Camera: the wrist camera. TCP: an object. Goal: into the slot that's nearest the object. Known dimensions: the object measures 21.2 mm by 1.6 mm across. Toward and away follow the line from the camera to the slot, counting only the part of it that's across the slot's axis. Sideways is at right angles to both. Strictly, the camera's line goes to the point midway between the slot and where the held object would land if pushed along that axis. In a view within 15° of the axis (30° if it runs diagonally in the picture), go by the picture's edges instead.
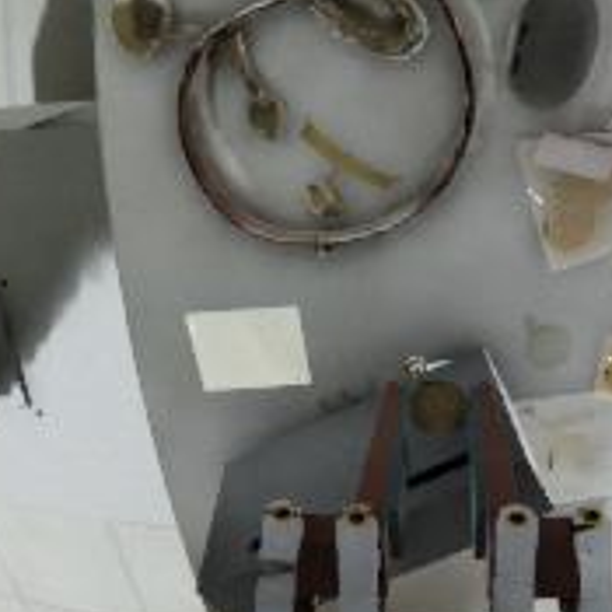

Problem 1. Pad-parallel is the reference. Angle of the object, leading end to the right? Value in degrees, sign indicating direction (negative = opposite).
25

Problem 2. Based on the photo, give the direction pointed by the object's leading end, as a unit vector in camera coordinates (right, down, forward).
[0.42, 0.87, 0.26]

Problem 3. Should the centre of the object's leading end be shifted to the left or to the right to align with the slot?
left

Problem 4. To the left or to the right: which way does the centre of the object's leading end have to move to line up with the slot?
left

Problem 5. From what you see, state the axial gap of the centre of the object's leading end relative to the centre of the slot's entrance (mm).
12.3 mm

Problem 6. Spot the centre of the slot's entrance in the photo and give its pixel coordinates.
(438, 470)

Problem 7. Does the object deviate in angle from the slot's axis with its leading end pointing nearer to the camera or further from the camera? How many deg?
nearer, 7°

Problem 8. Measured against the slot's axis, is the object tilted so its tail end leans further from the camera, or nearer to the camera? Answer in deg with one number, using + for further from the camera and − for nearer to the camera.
7

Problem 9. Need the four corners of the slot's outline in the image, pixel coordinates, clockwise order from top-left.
(404, 479), (470, 449), (474, 461), (406, 491)

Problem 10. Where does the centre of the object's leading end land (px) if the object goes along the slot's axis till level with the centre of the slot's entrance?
(466, 458)

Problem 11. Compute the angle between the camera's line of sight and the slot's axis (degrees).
52°

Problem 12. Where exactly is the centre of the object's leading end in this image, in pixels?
(452, 434)
